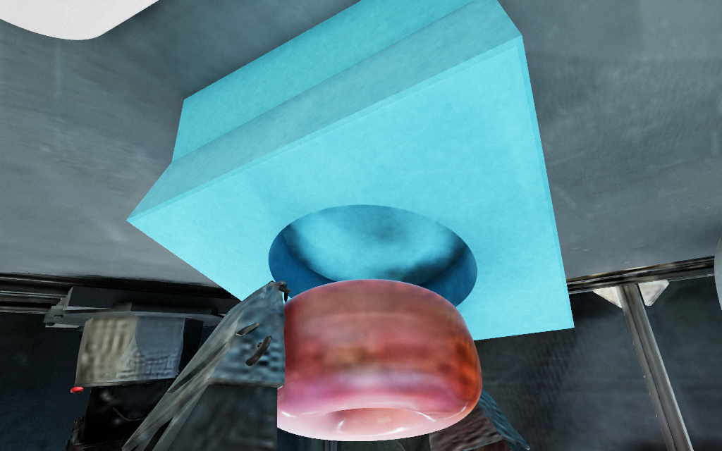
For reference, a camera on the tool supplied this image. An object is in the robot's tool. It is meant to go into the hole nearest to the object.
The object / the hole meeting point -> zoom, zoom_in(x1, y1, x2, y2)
zoom_in(210, 0, 610, 400)
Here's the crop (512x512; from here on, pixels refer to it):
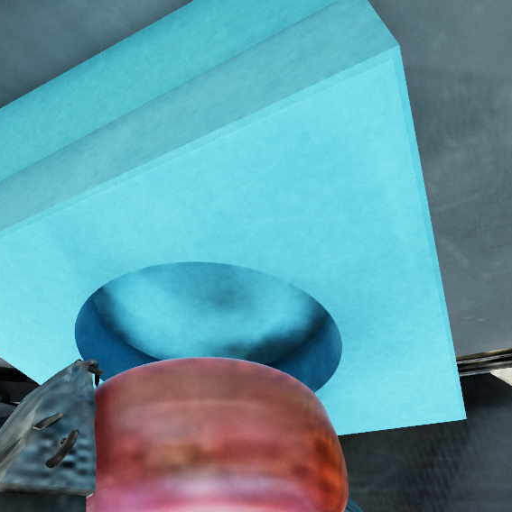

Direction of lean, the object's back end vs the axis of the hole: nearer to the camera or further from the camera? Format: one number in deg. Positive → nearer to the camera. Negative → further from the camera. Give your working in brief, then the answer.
If it were straight, the object would be seen about 64° from end-on
It's seen about 64° from end-on
Its back end leans 64 - 64 = 0°
Final answer: 0

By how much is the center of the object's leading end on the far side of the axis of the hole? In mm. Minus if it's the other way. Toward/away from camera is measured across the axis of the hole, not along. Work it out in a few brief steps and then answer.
Leading end at (198, 412), hole at (205, 356)
Gap along the axis ≈ 11.1 mm
Pushed straight in, it lands at (201, 371)
Its miss has a component of 15.2 px further from the camera
Scale that way ≈ 2.23 px/mm
Offset = 15.2 / 2.23 = 6.8 mm
Final answer: +6.8

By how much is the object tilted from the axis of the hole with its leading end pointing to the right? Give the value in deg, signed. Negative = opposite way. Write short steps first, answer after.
Leading end at (198, 412)
20 mm back along its center line: (201, 505)
If it were straight, that would be at (190, 505)
The difference has a component of 11.1 px to the right
At about 4.99 px/mm, that's 11.1 / 4.99 = 2.2 mm
Its back end leans asin(2.2 / 20) = 6° that way, so its leading end points to the left
Final answer: -6

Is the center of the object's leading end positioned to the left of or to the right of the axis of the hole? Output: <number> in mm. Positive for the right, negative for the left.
-0.6

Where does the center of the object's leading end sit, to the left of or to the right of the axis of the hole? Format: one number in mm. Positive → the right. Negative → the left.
-0.6

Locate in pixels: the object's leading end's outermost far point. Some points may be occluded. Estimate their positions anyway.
(194, 455)

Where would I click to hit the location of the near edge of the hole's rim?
(213, 262)

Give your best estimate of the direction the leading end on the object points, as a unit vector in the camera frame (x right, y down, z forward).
[-0.02, -0.74, 0.68]
